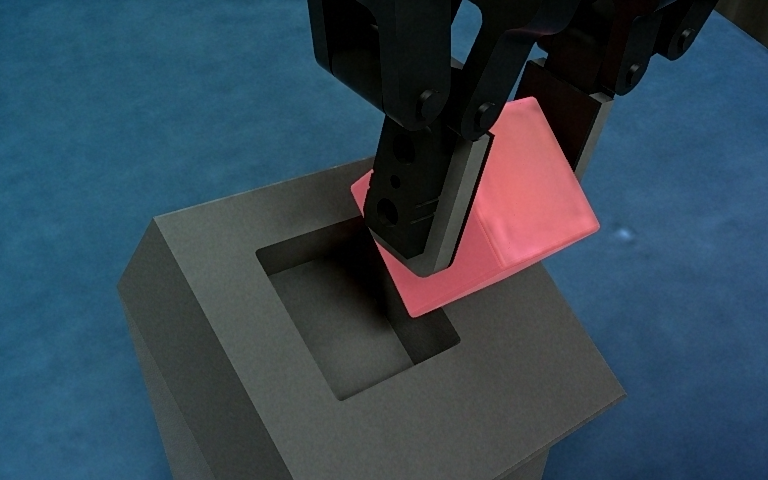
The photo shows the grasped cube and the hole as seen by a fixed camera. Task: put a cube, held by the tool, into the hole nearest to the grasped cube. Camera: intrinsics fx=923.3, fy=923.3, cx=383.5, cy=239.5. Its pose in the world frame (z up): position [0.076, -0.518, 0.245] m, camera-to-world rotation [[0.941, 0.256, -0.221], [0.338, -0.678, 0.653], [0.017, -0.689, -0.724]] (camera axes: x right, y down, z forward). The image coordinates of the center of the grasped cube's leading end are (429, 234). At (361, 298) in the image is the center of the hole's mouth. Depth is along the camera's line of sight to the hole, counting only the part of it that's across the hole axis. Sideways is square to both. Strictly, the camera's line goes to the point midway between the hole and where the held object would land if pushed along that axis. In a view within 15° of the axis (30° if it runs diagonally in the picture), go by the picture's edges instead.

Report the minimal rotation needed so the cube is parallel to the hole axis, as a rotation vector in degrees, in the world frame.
[-4, -8, 2]

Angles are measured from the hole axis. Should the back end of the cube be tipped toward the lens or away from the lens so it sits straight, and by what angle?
Away from the lens, 2°

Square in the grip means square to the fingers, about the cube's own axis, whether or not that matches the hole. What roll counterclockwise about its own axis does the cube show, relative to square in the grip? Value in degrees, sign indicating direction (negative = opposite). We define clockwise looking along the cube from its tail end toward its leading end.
-1

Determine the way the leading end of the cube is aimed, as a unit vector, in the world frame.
[-0.58, 0.07, -0.81]

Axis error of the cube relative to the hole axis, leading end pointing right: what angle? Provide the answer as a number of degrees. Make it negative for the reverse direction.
-9

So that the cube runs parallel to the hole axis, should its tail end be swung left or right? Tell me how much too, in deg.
9 degrees left

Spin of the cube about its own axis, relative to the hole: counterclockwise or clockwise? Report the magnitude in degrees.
0 degrees

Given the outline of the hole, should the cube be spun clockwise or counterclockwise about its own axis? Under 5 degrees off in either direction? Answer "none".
none

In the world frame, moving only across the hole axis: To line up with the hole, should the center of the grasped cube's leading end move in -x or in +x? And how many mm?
6.9 mm -x

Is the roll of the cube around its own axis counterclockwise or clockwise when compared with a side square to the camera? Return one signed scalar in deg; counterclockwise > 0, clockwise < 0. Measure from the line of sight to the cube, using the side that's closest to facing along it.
-9

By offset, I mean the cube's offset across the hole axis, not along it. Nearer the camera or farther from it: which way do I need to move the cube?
Nearer the camera.

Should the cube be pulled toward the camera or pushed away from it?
pulled
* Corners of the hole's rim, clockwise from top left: (253, 250), (381, 208), (462, 342), (338, 403)
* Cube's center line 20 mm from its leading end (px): (478, 203)
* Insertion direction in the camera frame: [-0.46, 0.49, 0.74]
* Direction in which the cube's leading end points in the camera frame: [-0.54, 0.36, 0.76]
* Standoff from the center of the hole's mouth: 3.6 mm
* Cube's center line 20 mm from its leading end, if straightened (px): (471, 193)
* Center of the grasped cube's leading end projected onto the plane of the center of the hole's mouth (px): (422, 241)
